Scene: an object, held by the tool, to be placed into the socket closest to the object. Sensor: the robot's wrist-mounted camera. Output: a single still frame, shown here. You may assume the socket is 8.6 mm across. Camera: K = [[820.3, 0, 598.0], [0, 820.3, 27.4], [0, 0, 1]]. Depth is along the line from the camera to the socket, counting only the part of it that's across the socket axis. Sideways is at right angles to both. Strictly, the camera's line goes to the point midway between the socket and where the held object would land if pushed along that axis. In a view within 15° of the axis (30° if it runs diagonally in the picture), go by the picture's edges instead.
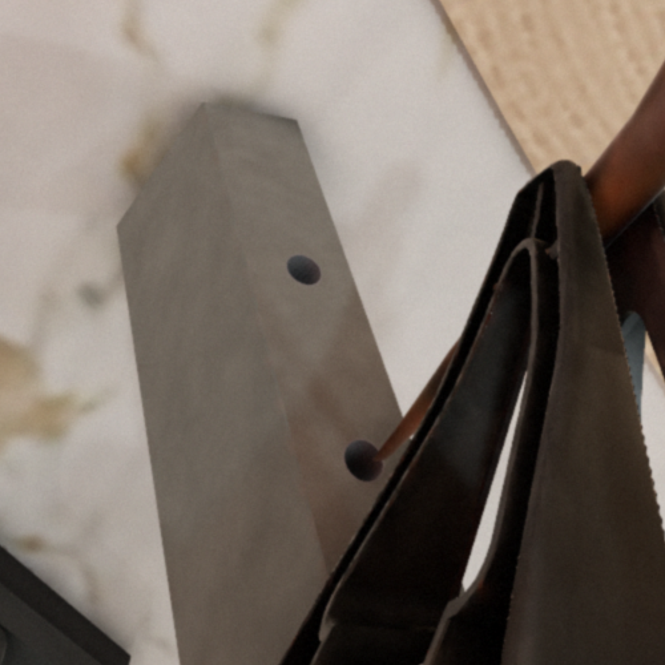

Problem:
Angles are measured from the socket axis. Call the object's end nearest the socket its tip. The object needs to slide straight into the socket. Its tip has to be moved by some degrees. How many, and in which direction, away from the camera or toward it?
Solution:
8.9 degrees, toward the camera.
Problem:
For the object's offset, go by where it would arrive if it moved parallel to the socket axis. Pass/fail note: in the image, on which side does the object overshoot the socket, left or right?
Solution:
Right
